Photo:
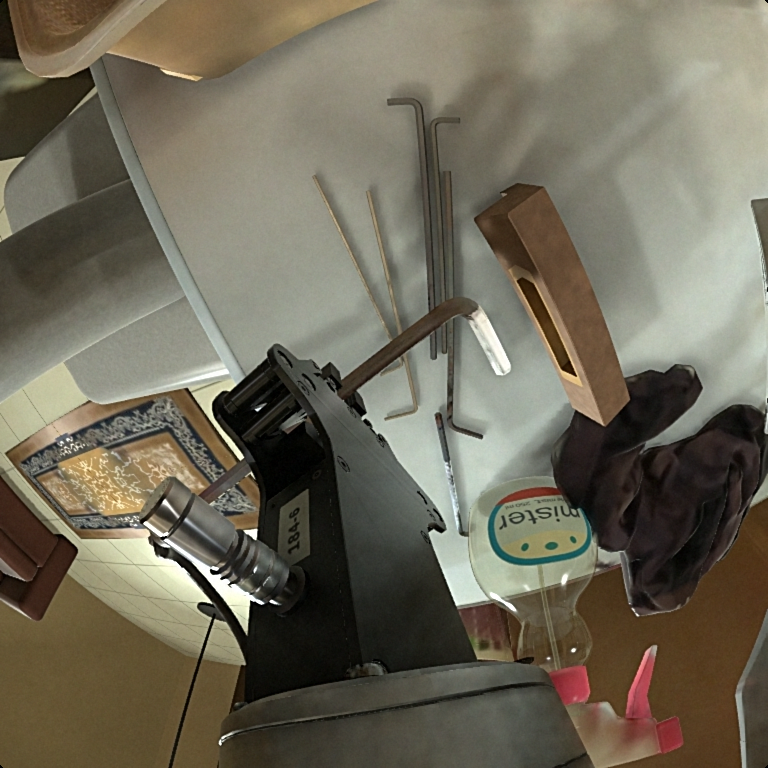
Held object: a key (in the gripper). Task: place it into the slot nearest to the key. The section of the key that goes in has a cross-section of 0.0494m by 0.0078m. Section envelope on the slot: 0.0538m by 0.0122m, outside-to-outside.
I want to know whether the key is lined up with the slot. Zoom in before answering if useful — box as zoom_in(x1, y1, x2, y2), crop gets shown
zoom_in(320, 230, 640, 550)
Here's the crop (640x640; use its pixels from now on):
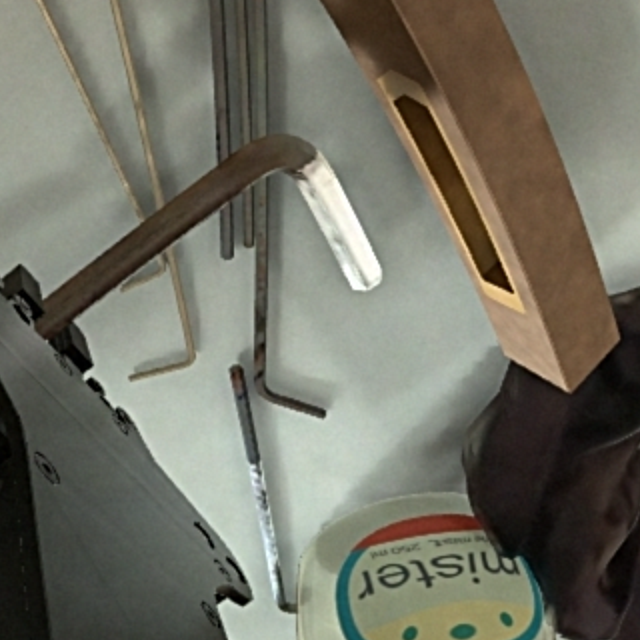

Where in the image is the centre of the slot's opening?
[457, 197]

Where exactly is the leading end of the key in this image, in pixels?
[345, 192]

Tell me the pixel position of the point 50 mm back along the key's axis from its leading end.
[178, 319]

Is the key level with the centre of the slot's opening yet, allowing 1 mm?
No

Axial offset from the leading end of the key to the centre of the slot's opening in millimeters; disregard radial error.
12 mm

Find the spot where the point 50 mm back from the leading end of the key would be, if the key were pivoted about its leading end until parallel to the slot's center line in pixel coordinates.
[185, 328]

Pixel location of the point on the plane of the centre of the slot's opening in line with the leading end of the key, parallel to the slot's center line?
[380, 162]

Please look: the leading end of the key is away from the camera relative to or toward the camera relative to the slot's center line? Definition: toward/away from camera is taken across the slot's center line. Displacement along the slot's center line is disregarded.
Away

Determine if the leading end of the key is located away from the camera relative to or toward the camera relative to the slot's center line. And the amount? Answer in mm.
Away, 21 mm

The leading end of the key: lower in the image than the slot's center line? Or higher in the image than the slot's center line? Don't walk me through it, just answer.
Higher

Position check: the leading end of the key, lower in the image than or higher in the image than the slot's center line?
Higher

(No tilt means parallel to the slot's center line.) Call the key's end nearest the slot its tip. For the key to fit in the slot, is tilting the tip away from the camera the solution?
Yes

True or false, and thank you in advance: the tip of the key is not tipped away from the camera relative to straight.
True

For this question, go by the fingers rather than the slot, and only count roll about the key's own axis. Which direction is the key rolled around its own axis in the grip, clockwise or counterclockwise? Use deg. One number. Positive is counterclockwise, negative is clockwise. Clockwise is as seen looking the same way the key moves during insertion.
-2

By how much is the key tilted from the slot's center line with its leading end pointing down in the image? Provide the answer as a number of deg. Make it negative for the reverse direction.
3

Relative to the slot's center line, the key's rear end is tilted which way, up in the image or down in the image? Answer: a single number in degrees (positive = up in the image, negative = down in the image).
3
